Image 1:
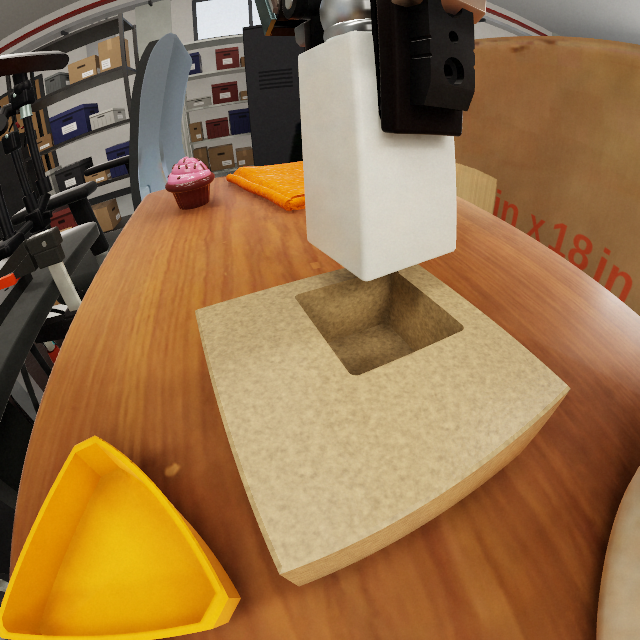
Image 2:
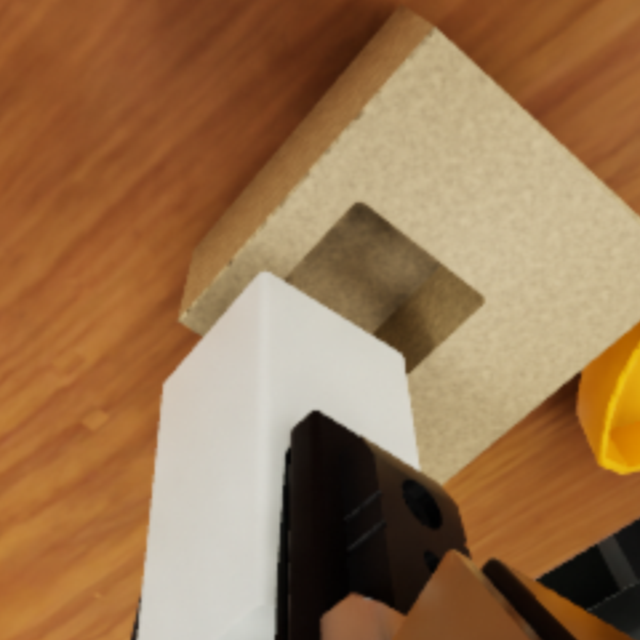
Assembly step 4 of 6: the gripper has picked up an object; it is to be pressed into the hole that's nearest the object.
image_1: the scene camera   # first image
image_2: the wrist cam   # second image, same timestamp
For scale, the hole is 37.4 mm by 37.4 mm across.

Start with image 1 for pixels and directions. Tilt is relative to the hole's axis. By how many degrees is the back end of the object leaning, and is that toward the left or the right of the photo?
4°, toward the left.

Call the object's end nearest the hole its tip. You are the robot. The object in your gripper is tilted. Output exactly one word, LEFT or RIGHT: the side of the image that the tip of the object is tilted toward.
RIGHT

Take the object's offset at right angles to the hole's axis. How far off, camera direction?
18.7 mm too far from the camera.

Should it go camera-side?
Yes.

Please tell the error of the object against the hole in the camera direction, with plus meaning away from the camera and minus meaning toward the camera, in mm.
+18.7 mm

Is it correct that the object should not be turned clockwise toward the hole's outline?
No
